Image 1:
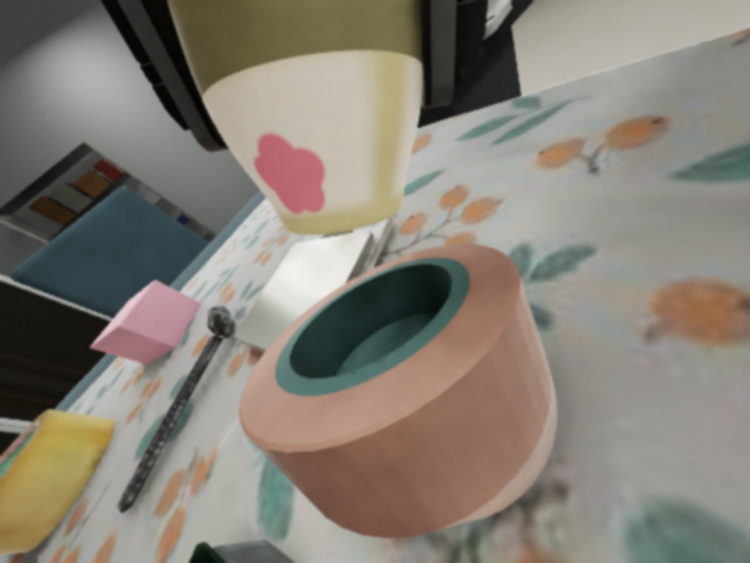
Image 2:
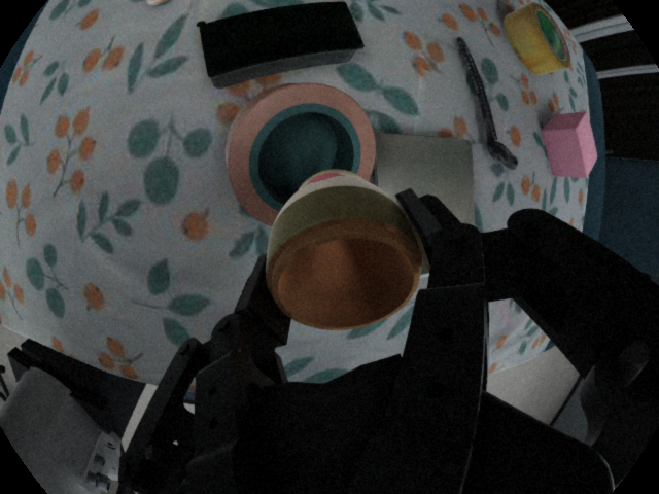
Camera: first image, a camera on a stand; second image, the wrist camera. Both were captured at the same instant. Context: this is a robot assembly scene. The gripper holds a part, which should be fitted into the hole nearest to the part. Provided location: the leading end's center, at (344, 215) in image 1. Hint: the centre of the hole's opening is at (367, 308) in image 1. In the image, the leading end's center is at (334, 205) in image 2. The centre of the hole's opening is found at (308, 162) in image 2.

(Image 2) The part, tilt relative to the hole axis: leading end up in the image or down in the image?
up
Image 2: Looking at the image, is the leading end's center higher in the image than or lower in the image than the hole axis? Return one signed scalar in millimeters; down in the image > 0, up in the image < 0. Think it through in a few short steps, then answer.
Leading end at (334, 205), hole at (308, 162)
Gap along the axis ≈ 29.7 mm
Pushed straight in, it lands at (313, 184)
Its miss has a component of 22.4 px down in the image
Scale that way ≈ 1.59 px/mm
Offset = 22.4 / 1.59 = 14.1 mm
Final answer: +14.1
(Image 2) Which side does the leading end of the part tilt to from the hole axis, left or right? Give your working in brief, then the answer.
Leading end at (334, 205)
50 mm back along its center line: (345, 279)
If it were straight, that would be at (391, 264)
The difference has a component of 42.6 px left
At about 2.51 px/mm, that's 42.6 / 2.51 = 17.0 mm
Its back end leans asin(17.0 / 50) = 20° that way, so its leading end points right
Final answer: right
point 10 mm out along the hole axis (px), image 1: (352, 284)
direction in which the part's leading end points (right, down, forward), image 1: [0.15, 0.87, 0.47]
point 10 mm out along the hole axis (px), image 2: (315, 167)
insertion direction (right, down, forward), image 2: [-0.40, -0.55, 0.73]
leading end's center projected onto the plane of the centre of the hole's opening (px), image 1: (382, 287)
